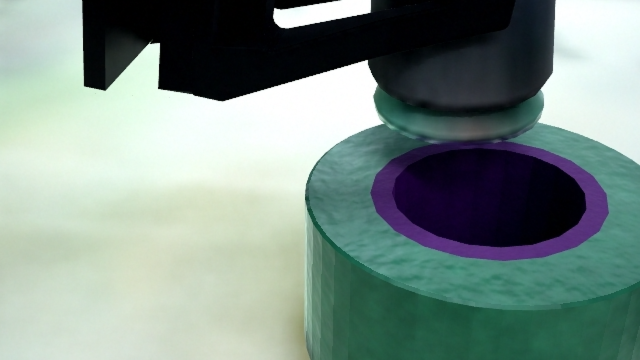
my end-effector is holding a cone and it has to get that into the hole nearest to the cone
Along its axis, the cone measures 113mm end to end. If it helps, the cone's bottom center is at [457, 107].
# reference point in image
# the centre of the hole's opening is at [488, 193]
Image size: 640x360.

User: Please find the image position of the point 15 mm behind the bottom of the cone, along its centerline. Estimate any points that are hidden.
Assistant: [461, 60]
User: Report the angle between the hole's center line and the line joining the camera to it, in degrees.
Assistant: 60°
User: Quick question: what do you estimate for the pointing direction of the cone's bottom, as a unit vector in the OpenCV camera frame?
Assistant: [0.01, 0.86, 0.51]
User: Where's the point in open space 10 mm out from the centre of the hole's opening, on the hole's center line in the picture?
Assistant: [492, 162]
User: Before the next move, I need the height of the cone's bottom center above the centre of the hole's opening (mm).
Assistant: 14.5 mm
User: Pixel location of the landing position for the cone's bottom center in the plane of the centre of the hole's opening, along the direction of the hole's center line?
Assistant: [453, 150]
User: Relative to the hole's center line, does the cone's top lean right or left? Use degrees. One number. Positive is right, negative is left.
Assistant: -1
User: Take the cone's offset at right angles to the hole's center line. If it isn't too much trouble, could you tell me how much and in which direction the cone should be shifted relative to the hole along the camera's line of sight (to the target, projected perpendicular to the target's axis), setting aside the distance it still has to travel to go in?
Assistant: 23.2 mm toward the camera
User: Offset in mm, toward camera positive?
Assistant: -23.2 mm
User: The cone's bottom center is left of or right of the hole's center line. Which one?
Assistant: Left
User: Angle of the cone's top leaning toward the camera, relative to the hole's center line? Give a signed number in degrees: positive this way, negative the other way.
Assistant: 0
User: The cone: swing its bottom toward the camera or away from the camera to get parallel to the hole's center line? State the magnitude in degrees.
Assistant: 0°
